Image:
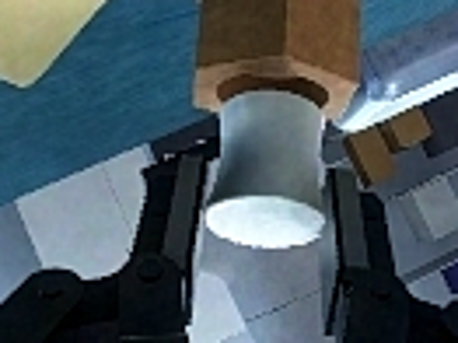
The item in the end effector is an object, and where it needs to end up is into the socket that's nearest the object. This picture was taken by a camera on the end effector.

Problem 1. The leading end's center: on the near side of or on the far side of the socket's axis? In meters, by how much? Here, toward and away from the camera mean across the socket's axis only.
Unclear from this view: probably between 0.0090 m to the near side and 0.0020 m to the far side. A closer look or another angle would help.

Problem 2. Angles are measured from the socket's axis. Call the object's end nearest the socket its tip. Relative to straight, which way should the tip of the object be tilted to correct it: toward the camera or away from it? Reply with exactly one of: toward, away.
toward
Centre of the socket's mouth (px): (272, 96)
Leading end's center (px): (272, 119)
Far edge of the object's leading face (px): (270, 145)
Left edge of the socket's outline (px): (215, 93)
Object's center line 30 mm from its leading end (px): (265, 221)
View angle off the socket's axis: 67°
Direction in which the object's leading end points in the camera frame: [0.05, -0.88, 0.48]
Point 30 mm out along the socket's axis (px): (266, 199)
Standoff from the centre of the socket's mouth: 0.0091 m
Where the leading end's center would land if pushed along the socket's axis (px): (273, 88)
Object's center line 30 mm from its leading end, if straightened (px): (266, 228)
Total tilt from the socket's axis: 10°
